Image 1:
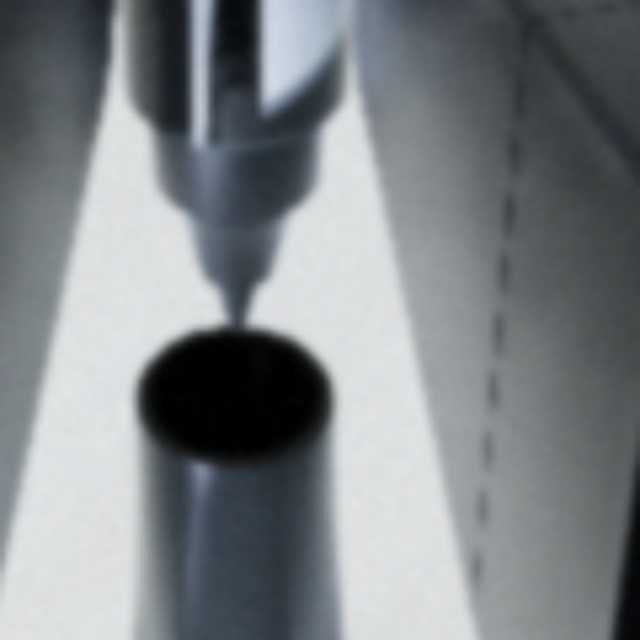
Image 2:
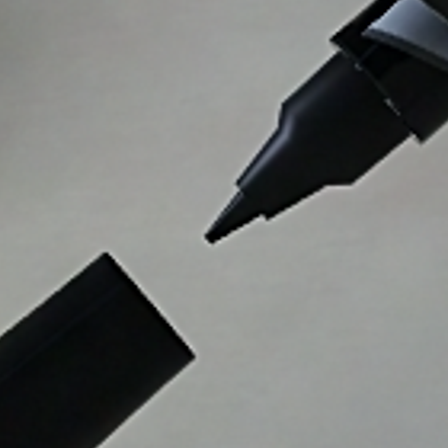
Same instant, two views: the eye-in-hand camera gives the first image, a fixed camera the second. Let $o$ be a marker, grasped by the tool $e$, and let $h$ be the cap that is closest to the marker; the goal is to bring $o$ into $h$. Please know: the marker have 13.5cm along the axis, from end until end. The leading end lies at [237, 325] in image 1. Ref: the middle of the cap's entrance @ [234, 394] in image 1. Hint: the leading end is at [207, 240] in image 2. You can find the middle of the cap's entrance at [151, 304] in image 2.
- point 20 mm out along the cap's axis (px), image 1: [231, 189]
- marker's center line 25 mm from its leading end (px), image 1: [236, 50]
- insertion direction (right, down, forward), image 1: [0.07, 0.76, 0.65]
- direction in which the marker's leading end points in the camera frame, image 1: [0.06, 0.74, 0.67]
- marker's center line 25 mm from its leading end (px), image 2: [389, 80]
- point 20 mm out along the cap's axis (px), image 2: [298, 178]
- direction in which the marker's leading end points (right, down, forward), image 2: [-0.75, 0.66, 0.06]
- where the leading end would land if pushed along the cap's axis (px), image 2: [143, 294]
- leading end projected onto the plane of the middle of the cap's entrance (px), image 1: [238, 410]

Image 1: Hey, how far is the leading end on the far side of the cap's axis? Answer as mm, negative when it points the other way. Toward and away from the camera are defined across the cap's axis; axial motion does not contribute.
-2

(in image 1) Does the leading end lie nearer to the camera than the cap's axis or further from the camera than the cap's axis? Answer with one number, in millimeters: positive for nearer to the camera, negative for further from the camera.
2

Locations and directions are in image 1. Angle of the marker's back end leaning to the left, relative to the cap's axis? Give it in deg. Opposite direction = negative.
0

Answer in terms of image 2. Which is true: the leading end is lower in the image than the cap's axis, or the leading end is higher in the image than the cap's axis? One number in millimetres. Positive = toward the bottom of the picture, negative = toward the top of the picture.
-1

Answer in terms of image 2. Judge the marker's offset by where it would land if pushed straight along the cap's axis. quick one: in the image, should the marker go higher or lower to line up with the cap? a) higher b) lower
b

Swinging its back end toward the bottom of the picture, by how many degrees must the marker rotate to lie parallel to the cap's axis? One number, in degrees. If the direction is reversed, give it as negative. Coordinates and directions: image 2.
1
